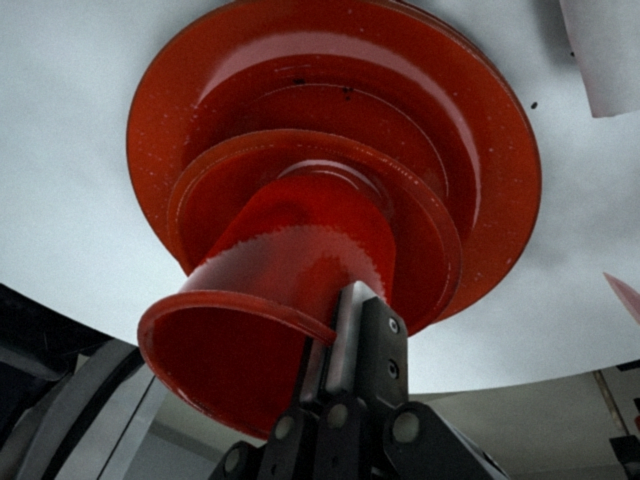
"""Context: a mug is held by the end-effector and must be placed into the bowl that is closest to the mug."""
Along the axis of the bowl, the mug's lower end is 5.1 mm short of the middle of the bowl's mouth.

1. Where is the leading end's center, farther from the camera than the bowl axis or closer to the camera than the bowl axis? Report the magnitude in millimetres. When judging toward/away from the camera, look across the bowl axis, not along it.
27.0 mm closer

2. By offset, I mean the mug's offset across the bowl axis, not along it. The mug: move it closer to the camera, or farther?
Farther

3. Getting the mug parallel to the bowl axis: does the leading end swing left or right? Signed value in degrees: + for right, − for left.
-4

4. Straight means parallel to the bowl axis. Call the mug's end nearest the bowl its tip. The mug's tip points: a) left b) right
b

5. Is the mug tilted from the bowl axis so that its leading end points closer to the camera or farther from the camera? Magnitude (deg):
1 deg farther

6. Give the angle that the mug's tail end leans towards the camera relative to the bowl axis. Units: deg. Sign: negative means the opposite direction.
1

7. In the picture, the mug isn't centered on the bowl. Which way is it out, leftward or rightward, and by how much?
Rightward, 2.3 mm

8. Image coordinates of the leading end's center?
(317, 242)

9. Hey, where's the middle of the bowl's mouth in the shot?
(305, 267)

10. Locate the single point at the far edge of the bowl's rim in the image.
(285, 336)

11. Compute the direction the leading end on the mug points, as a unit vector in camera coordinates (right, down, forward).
[0.25, -0.62, 0.74]

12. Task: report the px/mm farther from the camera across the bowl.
1.2

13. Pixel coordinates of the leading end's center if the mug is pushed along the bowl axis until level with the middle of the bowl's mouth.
(319, 235)

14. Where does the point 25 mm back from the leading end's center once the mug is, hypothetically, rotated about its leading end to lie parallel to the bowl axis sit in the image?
(306, 278)
